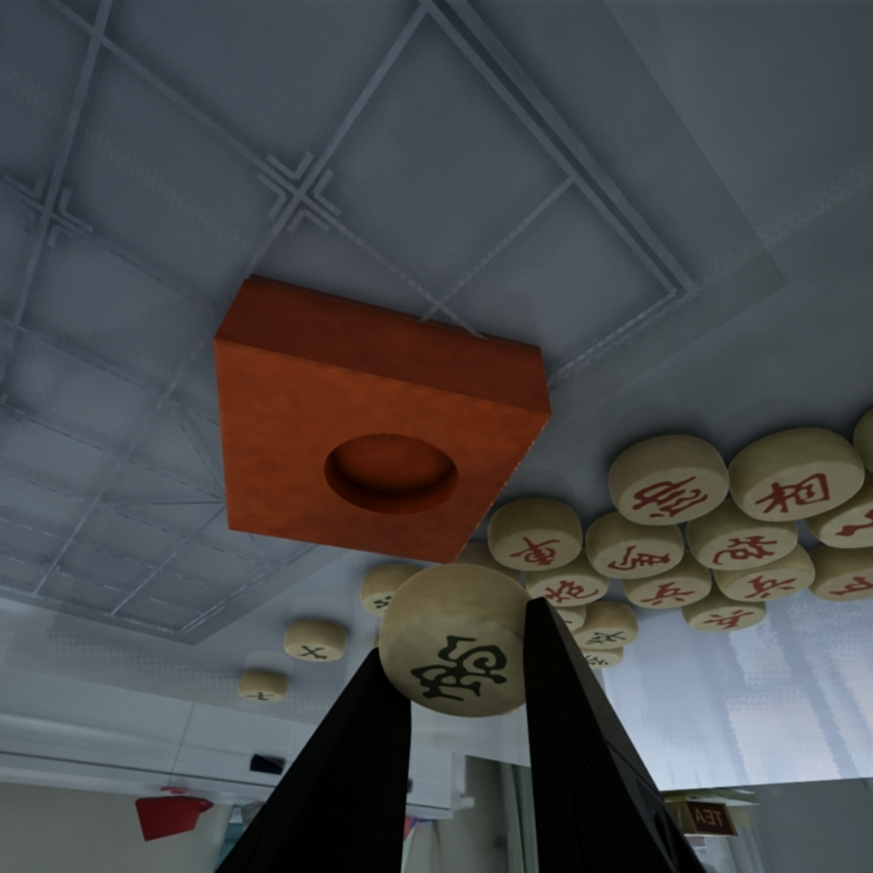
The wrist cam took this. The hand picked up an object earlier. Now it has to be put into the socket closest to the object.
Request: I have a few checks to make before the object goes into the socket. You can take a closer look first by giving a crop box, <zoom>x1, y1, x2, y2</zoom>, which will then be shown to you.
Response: <zoom>280, 410, 700, 830</zoom>
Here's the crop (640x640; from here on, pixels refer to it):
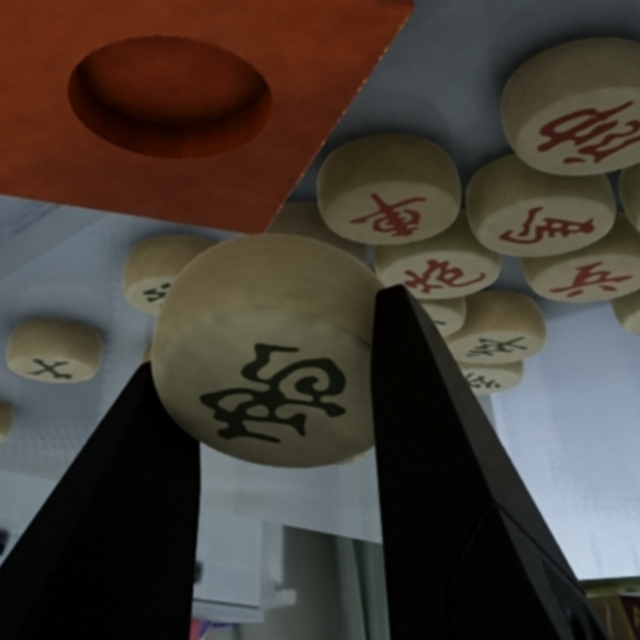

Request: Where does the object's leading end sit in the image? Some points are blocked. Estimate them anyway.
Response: [282, 316]

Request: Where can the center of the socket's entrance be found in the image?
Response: [170, 103]

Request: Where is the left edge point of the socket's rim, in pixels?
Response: [68, 98]

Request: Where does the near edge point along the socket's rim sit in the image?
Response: [167, 35]

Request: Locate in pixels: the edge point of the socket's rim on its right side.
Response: [272, 108]

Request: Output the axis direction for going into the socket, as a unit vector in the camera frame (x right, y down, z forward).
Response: [0.03, -0.75, 0.66]

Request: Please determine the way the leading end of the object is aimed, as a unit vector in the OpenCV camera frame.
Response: [0.13, -0.48, 0.87]

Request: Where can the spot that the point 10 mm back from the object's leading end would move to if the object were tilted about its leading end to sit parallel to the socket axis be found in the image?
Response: [283, 386]

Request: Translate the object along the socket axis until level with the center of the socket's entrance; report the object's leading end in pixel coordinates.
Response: [281, 116]

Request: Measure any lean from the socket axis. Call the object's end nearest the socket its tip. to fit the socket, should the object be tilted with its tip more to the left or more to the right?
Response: left

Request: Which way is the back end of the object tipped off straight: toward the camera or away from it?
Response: The back end is tipped toward the camera.

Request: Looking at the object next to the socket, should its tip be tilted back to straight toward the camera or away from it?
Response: Its tip should be tilted back toward the camera.

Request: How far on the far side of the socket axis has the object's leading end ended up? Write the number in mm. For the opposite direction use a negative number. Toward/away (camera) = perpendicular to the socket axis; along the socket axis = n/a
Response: 2.2

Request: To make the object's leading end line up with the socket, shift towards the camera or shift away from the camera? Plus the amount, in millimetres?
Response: towards, 2.2 mm
